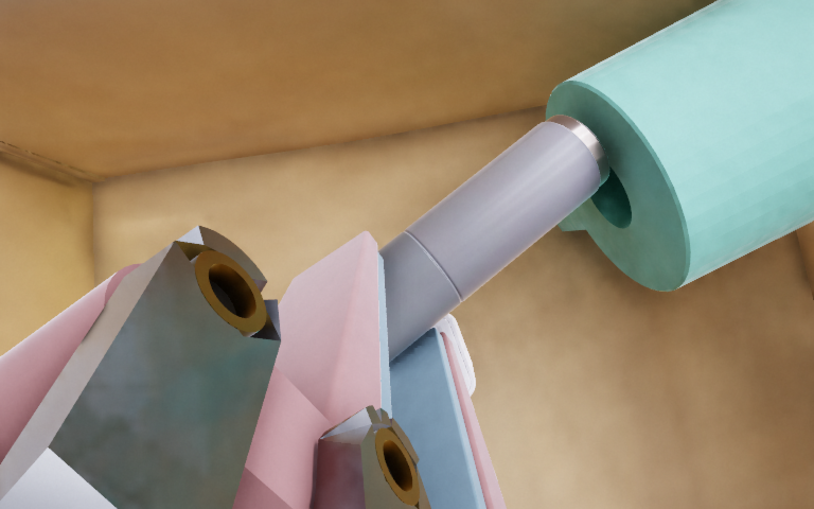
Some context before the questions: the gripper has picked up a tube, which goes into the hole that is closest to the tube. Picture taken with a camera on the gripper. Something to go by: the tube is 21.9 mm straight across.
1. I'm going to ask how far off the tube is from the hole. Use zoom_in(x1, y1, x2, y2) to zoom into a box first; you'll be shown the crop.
zoom_in(270, 20, 670, 420)
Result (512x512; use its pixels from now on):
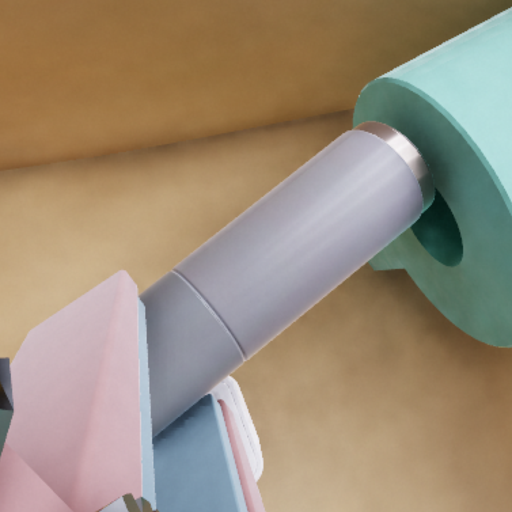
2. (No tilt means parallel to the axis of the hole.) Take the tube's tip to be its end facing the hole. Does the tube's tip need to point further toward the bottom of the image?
Yes
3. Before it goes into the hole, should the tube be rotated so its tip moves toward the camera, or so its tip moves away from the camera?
It should be rotated so its tip moves toward the camera.
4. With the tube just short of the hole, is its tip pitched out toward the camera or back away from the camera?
Back away from the camera
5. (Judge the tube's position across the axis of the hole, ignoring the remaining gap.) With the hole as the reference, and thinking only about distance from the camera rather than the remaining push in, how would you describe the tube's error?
Closer to the camera than the target
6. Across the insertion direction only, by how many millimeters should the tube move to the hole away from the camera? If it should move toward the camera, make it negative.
+8.8 mm
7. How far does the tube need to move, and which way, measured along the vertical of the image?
12.5 mm toward the bottom
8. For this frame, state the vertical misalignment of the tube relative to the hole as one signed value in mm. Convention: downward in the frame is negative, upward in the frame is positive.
+12.5 mm
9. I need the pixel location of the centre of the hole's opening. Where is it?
[428, 218]
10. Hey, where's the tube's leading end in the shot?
[392, 166]
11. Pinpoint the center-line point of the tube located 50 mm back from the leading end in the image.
[192, 327]
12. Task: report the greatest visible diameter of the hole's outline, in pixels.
109 px
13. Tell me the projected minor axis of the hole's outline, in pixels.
44 px
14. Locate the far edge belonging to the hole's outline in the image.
[409, 225]
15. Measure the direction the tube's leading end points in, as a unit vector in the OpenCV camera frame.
[0.78, -0.62, 0.10]
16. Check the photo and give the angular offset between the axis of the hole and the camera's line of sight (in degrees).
69 deg
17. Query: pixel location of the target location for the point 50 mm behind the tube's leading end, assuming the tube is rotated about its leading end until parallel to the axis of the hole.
[163, 285]
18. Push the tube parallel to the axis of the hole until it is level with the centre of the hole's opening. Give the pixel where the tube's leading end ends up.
[415, 154]
